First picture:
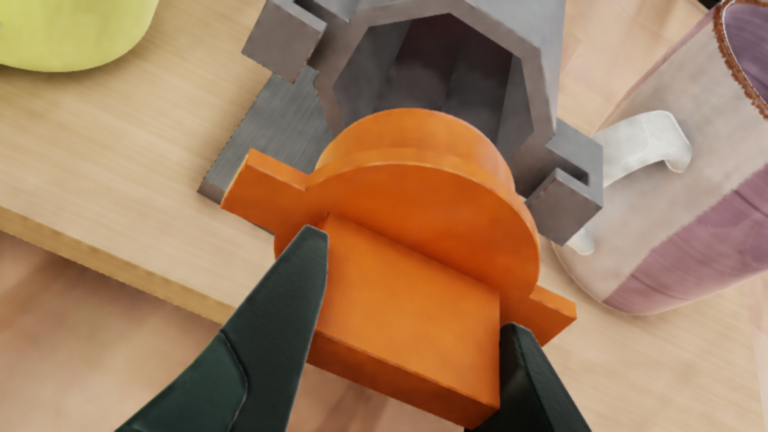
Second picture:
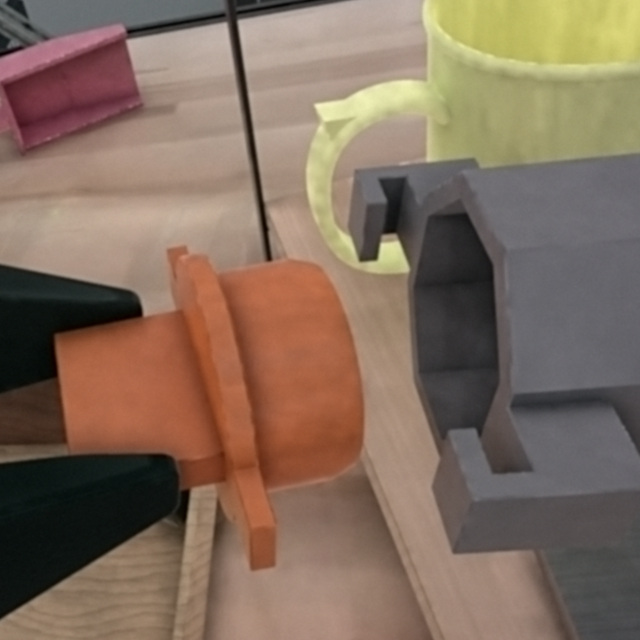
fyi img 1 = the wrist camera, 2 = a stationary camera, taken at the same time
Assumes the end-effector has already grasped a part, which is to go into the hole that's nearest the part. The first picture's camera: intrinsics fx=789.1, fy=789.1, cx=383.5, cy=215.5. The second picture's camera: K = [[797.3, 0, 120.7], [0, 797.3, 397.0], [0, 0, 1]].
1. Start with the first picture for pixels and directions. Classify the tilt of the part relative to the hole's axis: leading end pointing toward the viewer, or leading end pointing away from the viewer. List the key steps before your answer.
Leading end at (414, 183)
30 mm back along its center line: (401, 301)
If it were straight, that would be at (381, 287)
The difference has a component of 7.9 px away from the viewer
At about 4.32 px/mm, that's 7.9 / 4.32 = 1.8 mm
Its back end leans asin(1.8 / 30) = 3° that way, so its leading end points toward the viewer
Answer: Toward

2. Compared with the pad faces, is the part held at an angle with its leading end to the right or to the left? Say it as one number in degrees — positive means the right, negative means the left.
0

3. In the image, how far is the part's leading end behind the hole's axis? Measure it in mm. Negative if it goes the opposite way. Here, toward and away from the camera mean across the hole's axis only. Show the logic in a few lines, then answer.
The first picture: leading end at (414, 183), hole at (431, 109)
The second picture: leading end at (328, 365), hole at (450, 328)
Let g be the gap along the axis, d the offset away from the first picture's camera, and s the offset to the right in the first picture
s ≈ 1.2 mm
In the first picture it looks 14.5 mm out along the axis: 0.52 g + 0.85 d - 0.01 s = 14.5
In the second picture it looks 19.7 mm out along the axis: 0.95 g + 0.15 d - 0.27 s = 19.7
Solving: g = 20.3 mm, d = 4.6 mm
Answer: +4.6
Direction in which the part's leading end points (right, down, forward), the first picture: [0.10, -0.68, 0.73]
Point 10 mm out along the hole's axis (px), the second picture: (389, 332)
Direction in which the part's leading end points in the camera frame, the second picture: [0.98, -0.19, 0.00]
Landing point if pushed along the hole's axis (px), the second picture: (449, 355)
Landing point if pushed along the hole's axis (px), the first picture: (431, 128)
